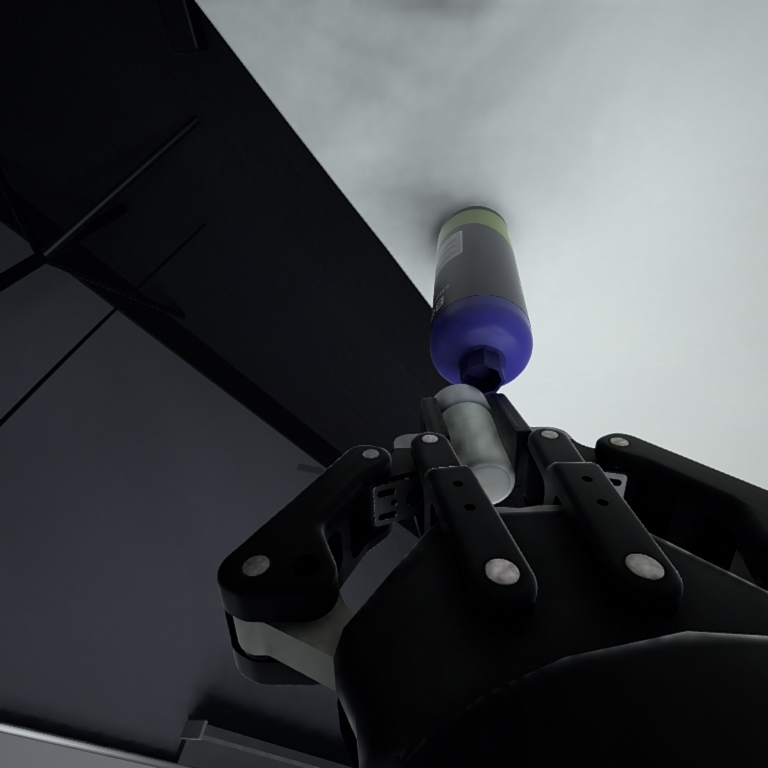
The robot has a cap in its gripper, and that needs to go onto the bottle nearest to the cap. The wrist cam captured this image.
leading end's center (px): (457, 409)
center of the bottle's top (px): (482, 380)
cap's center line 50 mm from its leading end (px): (486, 482)
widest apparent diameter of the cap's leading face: 59 px
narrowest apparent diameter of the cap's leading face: 51 px
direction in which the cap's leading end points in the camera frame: [-0.02, -0.41, 0.91]
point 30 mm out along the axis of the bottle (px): (485, 430)
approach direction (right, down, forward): [0.13, -0.67, 0.73]
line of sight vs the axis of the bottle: 41.6 degrees
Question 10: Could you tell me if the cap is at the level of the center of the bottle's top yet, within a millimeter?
no
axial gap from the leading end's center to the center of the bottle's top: 15.4 mm
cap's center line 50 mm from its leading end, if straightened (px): (457, 514)
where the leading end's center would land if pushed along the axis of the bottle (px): (457, 385)
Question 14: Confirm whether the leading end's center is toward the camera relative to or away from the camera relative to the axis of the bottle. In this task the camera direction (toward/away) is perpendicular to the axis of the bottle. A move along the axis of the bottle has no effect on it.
away
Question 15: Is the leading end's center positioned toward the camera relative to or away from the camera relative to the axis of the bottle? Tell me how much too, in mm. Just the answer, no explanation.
away, 3.0 mm
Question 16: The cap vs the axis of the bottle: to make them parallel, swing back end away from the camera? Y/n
yes
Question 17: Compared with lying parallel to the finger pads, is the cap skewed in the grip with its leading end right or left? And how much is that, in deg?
left, 0.1 degrees
